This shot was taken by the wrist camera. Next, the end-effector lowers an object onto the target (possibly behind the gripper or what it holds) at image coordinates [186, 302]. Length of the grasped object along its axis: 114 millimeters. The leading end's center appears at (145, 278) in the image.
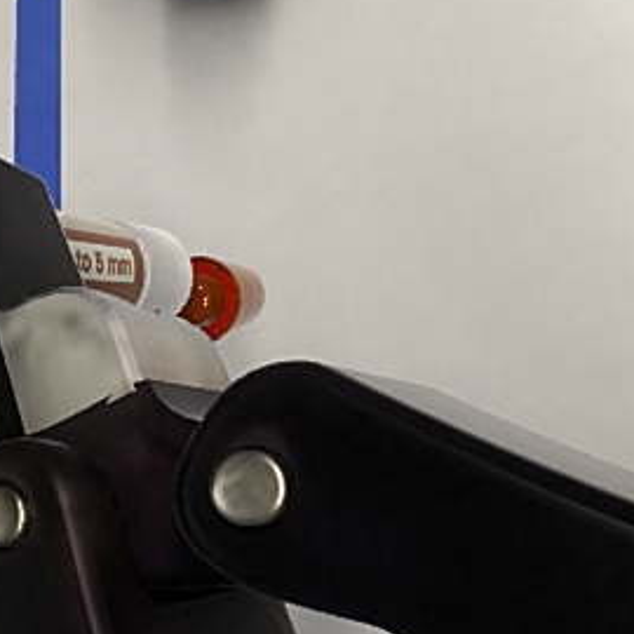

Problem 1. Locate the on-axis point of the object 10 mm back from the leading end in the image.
(117, 276)
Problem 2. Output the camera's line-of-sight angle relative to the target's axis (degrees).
24
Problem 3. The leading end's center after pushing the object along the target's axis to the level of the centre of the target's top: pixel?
(197, 276)
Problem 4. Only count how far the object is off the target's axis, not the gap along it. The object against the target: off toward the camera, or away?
toward the camera
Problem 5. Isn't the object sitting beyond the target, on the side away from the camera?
No
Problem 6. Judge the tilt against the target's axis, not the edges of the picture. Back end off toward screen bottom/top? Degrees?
Toward screen top, 2°
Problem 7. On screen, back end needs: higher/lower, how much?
Lower, 2°
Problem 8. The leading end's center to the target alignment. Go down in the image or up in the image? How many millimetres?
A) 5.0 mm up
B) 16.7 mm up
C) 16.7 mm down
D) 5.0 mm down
D
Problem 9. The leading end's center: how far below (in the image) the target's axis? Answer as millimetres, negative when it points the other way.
-5.0
